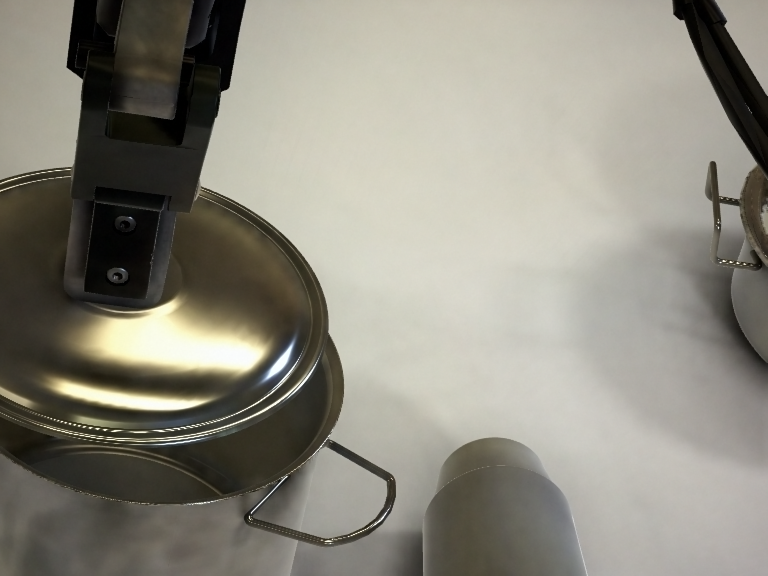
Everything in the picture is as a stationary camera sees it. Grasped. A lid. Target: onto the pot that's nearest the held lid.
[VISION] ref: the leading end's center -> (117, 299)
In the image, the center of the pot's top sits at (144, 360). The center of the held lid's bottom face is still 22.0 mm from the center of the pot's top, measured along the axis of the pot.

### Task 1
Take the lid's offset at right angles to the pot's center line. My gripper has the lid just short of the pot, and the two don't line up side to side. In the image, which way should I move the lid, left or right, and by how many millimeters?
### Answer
Right, 8.4 mm
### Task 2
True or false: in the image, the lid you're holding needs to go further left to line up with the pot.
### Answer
False
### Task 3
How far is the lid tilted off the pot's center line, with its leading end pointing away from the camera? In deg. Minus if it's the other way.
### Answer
0
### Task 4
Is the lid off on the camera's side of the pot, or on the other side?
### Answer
the camera's side
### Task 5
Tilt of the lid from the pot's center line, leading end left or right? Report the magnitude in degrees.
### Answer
right, 1 deg
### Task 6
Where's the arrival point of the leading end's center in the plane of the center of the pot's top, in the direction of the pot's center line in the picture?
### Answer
(106, 371)
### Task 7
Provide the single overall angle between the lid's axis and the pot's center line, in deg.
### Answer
1 deg
